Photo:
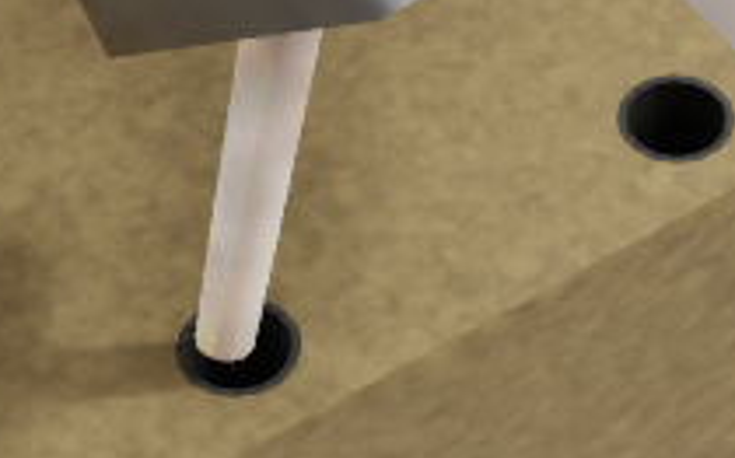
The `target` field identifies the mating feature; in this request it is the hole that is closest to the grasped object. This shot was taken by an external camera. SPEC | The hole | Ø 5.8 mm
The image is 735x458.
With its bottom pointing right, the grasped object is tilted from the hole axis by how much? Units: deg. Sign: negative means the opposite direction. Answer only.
-12.4

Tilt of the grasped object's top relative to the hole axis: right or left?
right

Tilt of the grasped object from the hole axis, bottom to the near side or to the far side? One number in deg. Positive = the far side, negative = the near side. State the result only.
-9.8

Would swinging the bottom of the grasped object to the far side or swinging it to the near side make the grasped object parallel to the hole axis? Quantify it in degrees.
9.8° to the far side

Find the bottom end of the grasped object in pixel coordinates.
[224, 341]

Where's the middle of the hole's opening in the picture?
[238, 346]

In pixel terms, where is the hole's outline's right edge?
[292, 340]

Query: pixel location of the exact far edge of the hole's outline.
[233, 304]

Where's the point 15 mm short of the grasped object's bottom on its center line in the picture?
[260, 125]

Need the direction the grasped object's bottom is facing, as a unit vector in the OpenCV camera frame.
[-0.19, 0.75, 0.64]

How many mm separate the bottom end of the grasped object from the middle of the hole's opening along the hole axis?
1.3 mm

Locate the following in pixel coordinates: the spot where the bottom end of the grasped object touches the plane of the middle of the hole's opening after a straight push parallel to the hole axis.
[226, 355]

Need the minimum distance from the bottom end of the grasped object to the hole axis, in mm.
0.9
